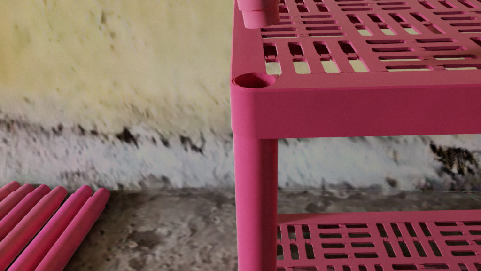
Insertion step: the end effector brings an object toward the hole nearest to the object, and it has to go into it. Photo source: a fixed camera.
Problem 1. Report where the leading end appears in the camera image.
(262, 23)

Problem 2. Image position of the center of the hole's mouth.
(254, 80)

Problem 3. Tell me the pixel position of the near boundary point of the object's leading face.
(262, 27)

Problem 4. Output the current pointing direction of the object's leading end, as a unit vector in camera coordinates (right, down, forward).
[0.19, 0.89, 0.42]

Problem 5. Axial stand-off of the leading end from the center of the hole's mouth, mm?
28.5 mm

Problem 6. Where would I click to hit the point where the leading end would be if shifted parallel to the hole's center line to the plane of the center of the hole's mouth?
(262, 76)

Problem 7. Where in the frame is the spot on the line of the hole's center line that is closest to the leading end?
(254, 26)

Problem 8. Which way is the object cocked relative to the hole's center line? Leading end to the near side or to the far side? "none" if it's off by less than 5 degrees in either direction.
none

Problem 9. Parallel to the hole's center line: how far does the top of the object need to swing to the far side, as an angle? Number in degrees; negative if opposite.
-2.3

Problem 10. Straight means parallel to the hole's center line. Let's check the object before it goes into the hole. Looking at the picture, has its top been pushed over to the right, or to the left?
Left

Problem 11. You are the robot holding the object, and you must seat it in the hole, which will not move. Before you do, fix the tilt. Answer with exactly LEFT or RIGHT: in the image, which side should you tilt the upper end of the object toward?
RIGHT

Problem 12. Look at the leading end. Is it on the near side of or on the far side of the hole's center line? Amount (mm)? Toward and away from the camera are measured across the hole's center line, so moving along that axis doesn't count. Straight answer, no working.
far side, 5.0 mm

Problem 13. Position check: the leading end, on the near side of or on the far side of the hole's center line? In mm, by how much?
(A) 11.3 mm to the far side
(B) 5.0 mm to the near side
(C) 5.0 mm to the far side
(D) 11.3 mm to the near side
C

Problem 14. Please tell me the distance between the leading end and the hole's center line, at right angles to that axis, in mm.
6.5 mm

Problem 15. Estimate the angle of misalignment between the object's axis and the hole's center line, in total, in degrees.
9.8 degrees
